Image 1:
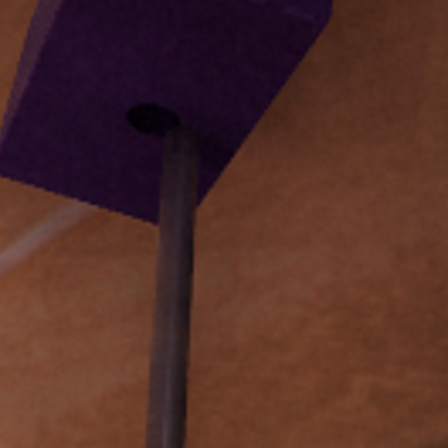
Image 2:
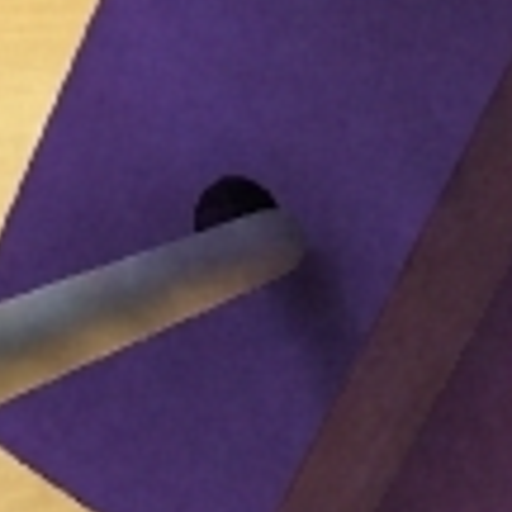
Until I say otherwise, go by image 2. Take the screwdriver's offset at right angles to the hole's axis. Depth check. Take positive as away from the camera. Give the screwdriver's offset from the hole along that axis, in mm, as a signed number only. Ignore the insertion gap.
-4
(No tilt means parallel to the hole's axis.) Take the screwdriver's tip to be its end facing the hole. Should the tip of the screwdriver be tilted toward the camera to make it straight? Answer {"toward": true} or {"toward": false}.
{"toward": true}
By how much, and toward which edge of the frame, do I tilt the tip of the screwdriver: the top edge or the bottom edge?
3° toward the bottom edge
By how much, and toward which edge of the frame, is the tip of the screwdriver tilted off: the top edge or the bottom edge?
3° toward the top edge
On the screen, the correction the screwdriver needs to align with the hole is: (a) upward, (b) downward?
(a) upward
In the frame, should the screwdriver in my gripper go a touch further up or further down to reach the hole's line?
up
